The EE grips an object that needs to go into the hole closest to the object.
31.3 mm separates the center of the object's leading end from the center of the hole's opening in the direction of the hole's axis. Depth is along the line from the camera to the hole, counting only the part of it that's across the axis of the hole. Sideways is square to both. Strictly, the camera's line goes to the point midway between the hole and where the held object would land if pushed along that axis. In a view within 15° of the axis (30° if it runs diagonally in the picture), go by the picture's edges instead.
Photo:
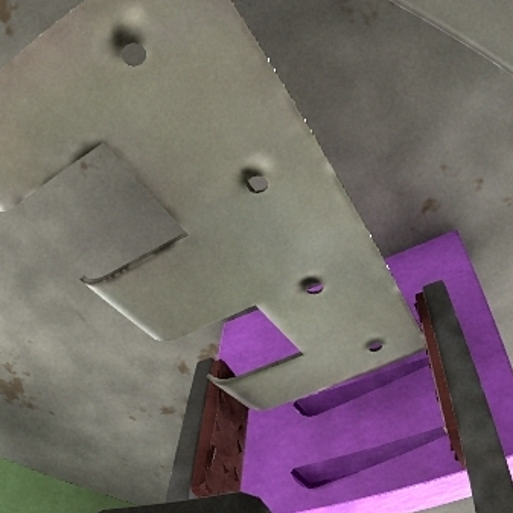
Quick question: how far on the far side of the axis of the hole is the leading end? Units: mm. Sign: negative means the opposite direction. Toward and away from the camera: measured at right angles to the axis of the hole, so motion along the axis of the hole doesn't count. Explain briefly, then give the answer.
Leading end at [331, 383], hole at [375, 459]
Gap along the axis ≈ 31.3 mm
Pushed straight in, it lands at [377, 442]
Its miss has a component of 12.6 px farther from the camera
Scale that way ≈ 2.74 px/mm
Offset = 12.6 / 2.74 = 4.6 mm
Final answer: 4.6
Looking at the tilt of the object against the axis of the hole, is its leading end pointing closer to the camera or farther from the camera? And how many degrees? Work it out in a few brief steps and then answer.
If it were straight, the object would be seen about 45° from end-on
It's seen about 34° from end-on
Its tail end leans 45 - 34 = 11° closer to the camera, so its leading end points farther from the camera
Final answer: 11° farther
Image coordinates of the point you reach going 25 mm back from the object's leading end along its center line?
[285, 336]
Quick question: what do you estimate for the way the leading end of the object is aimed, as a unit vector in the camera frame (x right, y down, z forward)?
[0.45, 0.56, 0.70]
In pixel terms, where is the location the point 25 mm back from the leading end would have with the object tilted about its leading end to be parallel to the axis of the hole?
[282, 318]
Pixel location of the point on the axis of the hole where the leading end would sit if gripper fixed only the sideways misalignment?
[328, 403]
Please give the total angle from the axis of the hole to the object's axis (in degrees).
12
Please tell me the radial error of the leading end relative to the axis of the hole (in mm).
5.9
